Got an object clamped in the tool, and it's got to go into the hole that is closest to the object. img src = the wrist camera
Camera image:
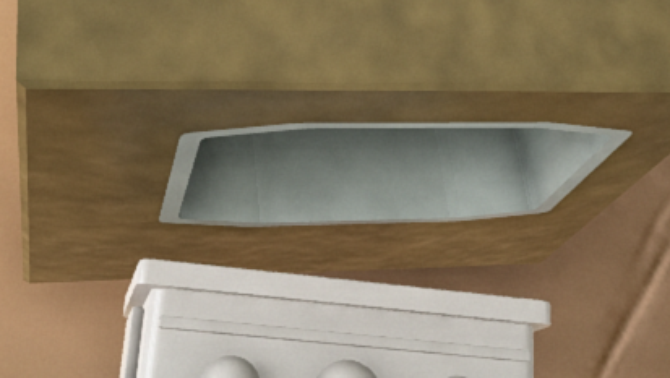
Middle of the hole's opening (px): [389, 178]
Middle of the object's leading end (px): [330, 297]
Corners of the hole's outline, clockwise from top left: [203, 128], [621, 127], [529, 215], [175, 225]
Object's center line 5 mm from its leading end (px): [327, 344]
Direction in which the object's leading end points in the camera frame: [0.05, -0.93, 0.37]
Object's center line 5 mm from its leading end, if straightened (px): [335, 343]
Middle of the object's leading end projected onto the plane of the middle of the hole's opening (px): [319, 204]

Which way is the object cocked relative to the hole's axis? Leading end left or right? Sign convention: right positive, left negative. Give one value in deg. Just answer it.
10

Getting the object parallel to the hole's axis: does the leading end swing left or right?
Left

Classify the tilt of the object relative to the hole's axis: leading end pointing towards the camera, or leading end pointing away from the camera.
Towards

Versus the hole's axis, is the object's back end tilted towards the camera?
No

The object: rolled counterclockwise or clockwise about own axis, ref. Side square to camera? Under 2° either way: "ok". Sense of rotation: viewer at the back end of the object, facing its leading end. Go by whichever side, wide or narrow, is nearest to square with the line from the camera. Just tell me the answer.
Clockwise

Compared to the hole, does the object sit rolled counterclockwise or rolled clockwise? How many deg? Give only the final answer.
0°

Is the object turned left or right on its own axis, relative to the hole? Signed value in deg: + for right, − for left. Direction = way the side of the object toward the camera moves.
0

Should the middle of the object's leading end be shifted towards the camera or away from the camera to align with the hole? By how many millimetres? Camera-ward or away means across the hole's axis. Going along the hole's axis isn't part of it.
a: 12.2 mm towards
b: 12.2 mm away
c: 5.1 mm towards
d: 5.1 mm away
c

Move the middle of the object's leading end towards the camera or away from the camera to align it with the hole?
Towards
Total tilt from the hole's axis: 11°
